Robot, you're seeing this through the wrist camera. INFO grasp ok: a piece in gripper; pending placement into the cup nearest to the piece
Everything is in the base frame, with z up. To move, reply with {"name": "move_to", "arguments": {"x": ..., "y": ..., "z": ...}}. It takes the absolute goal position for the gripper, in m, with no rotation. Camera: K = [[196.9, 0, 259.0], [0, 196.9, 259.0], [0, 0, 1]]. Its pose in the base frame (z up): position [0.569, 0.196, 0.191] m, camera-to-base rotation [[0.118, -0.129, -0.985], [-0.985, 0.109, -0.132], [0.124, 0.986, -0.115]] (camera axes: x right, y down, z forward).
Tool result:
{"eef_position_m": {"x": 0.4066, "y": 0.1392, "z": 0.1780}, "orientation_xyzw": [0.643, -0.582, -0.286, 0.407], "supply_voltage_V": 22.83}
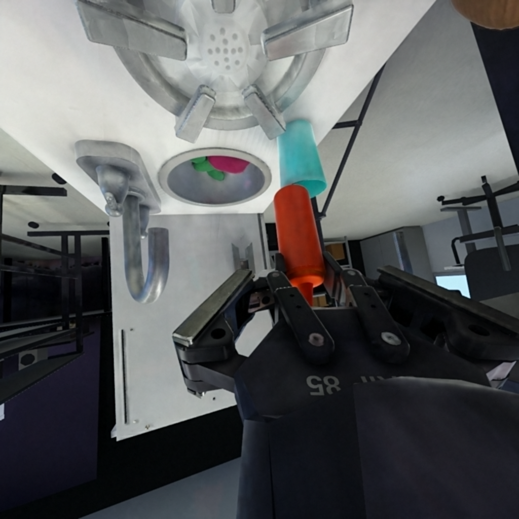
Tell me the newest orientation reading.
[0.643, -0.582, -0.286, 0.407]

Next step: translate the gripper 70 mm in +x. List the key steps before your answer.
Now at {"x": 0.4066, "y": 0.1392, "z": 0.1780}
Move by {"x": 0.0700, "y": 0.0000, "z": 0.0000}
x: 0.4066 + 0.0700 = 0.4766
y: 0.1392 + 0.0000 = 0.1392
z: 0.1780 + 0.0000 = 0.1780
Final answer: {"name": "move_to", "arguments": {"x": 0.4766, "y": 0.1392, "z": 0.1780}}
